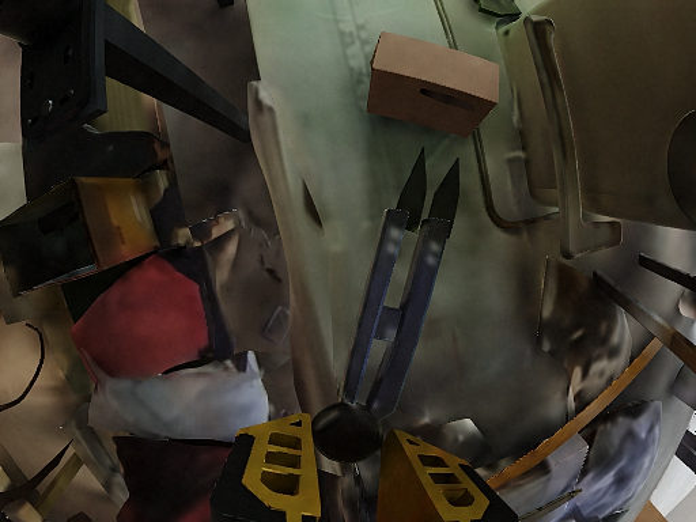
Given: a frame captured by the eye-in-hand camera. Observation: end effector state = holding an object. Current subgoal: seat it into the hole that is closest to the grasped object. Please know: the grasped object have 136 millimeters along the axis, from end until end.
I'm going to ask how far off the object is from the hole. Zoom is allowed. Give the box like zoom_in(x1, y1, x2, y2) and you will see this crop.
zoom_in(240, 0, 670, 430)
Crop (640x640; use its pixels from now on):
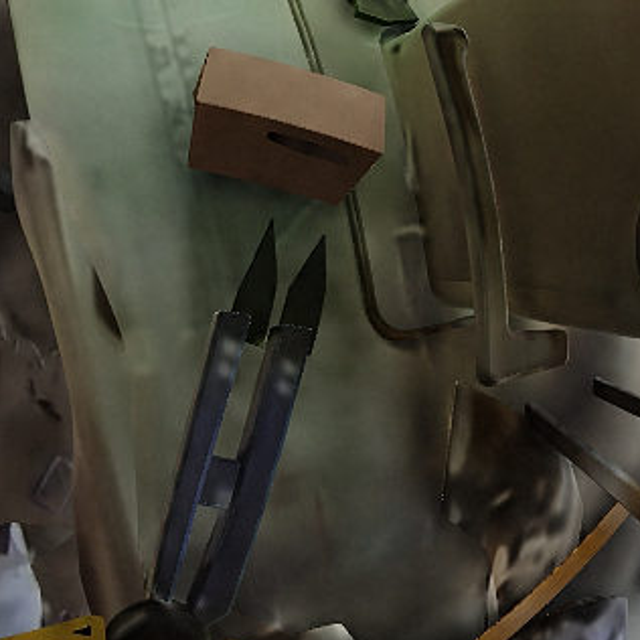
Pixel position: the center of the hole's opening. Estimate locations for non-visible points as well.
[310, 149]
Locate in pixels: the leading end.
[298, 226]
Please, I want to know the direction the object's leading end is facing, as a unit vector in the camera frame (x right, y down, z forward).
[0.26, -0.97, -0.05]
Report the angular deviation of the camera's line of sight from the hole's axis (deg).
55
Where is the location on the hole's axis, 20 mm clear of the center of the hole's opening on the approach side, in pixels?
[303, 205]
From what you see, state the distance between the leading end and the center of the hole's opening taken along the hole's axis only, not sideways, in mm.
30
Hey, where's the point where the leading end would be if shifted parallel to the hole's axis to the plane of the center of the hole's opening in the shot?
[311, 134]
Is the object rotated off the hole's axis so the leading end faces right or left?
right
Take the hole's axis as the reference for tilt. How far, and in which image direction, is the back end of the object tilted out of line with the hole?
4° to the left
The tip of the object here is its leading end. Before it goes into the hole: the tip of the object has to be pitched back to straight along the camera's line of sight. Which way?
Away from the lens
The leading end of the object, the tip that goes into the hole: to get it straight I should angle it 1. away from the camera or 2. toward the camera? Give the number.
1
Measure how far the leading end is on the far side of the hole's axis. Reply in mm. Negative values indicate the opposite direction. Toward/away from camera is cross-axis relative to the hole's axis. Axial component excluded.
-7
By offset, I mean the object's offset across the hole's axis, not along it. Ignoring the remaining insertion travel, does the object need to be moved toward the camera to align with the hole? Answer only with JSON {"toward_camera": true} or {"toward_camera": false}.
{"toward_camera": false}
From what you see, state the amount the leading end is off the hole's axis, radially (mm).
7
